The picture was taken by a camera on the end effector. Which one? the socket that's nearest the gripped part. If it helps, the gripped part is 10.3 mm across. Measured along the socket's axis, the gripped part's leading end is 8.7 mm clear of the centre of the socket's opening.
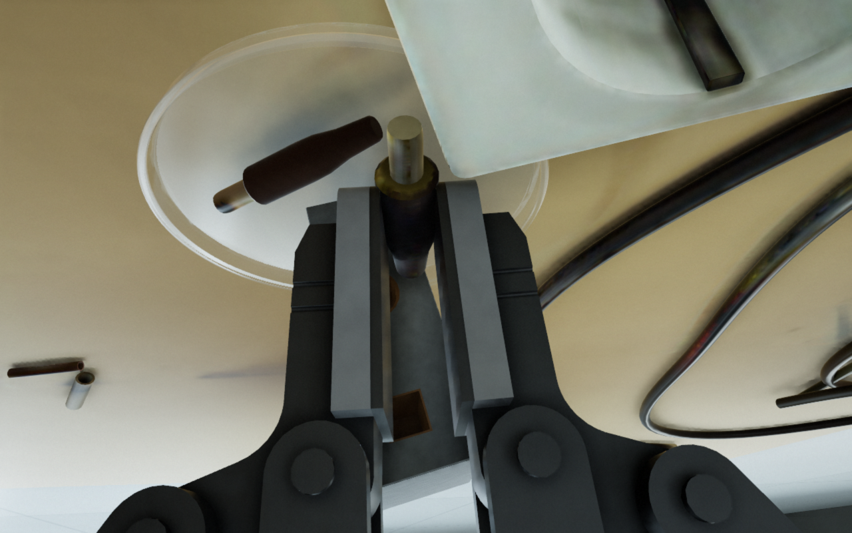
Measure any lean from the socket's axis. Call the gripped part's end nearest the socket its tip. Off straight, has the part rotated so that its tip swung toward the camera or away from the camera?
Toward the camera
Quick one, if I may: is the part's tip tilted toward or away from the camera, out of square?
Toward
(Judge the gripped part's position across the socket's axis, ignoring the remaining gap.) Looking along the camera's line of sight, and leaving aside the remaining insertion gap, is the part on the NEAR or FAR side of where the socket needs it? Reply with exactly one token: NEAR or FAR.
FAR
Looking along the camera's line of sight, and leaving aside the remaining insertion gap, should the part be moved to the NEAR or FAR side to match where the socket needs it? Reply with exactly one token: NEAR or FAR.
NEAR
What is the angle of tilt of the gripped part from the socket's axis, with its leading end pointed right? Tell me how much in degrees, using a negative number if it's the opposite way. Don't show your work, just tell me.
1.0
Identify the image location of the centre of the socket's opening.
(371, 294)
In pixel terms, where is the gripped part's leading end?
(410, 266)
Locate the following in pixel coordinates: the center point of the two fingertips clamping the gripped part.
(410, 248)
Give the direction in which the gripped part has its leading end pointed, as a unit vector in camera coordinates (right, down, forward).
[0.00, 0.53, 0.85]
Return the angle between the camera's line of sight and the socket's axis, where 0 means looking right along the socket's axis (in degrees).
27.3°
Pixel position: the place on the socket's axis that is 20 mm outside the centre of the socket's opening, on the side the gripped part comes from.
(364, 244)
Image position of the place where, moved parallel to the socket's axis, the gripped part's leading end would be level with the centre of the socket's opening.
(411, 286)
